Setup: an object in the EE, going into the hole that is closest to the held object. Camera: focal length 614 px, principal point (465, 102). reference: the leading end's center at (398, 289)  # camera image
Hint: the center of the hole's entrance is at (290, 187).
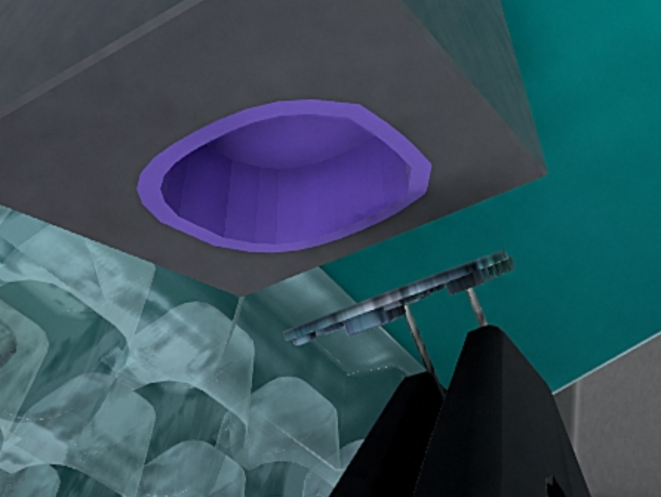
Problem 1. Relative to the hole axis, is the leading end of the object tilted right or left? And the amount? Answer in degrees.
left, 15°

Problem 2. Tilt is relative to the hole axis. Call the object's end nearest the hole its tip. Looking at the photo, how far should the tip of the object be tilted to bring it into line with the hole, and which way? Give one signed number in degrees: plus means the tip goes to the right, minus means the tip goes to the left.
15°

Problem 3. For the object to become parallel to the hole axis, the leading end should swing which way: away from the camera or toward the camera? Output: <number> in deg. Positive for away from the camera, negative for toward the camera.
+21
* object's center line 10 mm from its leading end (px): (428, 384)
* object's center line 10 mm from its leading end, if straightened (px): (406, 387)
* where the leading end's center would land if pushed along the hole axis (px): (388, 169)

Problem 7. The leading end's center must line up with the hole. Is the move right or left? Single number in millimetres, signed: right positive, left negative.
-11.8

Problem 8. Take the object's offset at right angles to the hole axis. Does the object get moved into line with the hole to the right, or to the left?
left

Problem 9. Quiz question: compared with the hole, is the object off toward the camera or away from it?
Toward it

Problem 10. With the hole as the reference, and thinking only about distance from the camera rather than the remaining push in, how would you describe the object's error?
Closer to the camera than the target
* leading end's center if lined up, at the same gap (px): (286, 309)
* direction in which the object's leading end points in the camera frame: [-0.34, -0.91, 0.25]
